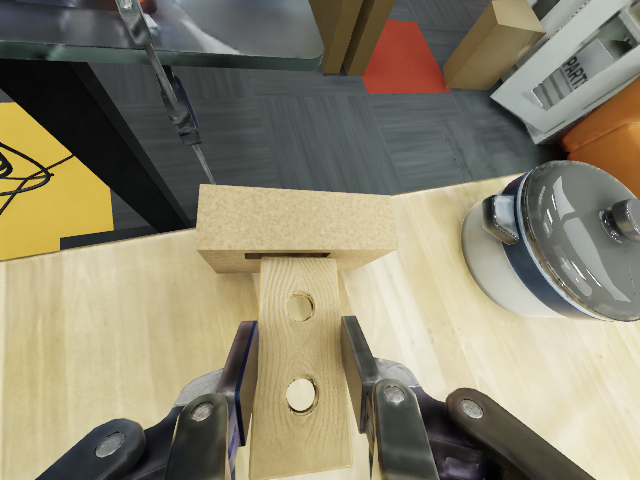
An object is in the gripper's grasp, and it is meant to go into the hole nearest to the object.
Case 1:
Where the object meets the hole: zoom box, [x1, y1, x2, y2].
[200, 150, 530, 480]
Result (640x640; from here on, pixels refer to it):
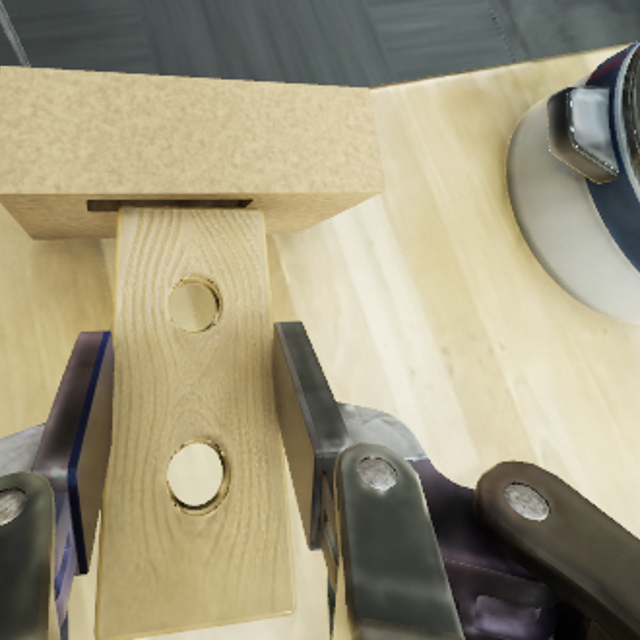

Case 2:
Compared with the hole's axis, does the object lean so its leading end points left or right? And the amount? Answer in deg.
right, 2 degrees

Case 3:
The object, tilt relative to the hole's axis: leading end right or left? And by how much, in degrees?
right, 2 degrees

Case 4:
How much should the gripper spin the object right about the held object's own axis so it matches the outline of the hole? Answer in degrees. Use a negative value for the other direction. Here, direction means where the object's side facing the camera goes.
+3

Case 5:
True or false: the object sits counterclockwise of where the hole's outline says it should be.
True.

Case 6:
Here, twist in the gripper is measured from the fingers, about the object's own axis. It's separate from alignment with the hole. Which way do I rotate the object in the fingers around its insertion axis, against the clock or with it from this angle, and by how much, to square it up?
Against the clock, 7°

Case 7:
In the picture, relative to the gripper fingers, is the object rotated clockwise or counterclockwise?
It's rotated clockwise.

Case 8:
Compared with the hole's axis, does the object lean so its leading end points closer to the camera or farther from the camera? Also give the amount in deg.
farther, 9 degrees

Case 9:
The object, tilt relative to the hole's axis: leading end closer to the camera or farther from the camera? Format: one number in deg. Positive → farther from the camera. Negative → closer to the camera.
+9
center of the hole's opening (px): (171, 205)
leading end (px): (191, 211)
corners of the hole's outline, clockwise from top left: (85, 199), (255, 198), (241, 210), (87, 212)
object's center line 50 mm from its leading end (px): (194, 410)
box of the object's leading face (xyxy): [118, 204, 263, 218]
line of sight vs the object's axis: 69 degrees
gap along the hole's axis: 2.1 mm
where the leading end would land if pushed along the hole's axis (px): (191, 204)
